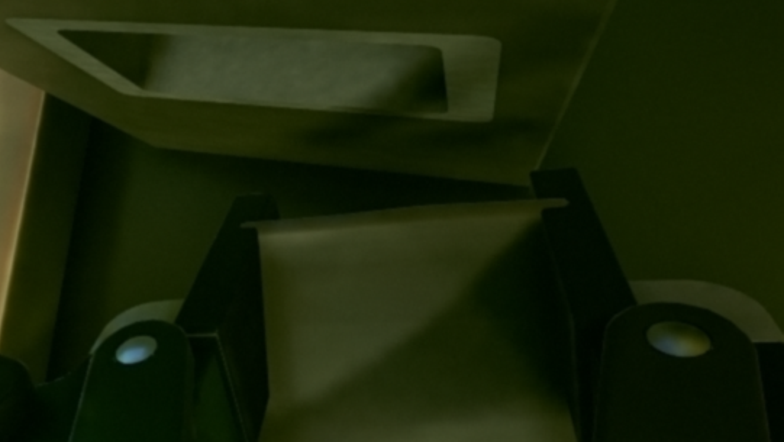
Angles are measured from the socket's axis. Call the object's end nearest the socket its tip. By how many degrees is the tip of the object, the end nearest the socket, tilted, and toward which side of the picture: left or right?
11° to the left
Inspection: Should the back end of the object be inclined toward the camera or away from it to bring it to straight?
The back end should be inclined 3° toward the camera.
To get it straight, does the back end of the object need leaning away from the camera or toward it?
Toward the camera
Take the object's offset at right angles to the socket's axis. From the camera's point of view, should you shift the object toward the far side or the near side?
The near side
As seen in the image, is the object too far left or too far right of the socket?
Too far right
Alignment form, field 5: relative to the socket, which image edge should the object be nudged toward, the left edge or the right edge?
Left edge
